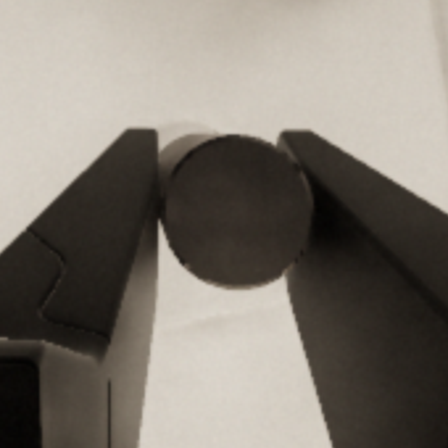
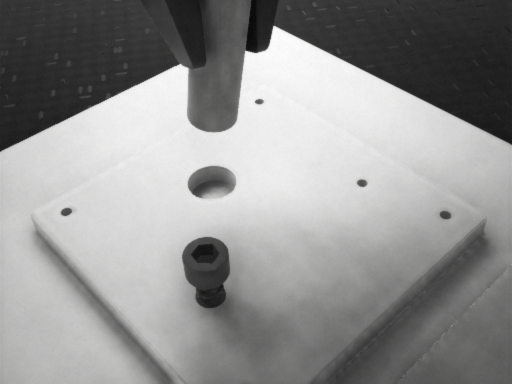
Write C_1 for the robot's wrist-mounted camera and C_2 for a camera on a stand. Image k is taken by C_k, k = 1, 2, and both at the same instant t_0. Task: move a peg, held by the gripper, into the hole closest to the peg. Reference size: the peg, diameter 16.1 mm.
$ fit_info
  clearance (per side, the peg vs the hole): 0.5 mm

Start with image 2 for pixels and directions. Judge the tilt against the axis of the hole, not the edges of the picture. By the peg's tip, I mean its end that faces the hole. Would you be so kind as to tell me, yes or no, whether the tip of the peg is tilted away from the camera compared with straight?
Yes
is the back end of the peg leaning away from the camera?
no
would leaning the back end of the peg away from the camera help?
yes
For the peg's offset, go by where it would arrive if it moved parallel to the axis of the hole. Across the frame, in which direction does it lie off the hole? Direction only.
right
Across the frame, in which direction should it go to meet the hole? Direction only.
left
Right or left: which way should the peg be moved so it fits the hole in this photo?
left
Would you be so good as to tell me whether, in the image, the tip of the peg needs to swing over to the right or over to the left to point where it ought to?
It needs to swing 7° over to the right.
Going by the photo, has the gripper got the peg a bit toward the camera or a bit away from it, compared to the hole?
A bit toward the camera, 1.3 mm.
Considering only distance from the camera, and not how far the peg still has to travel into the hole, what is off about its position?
It is too close to the camera
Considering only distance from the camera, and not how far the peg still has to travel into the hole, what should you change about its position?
Move it farther from the camera
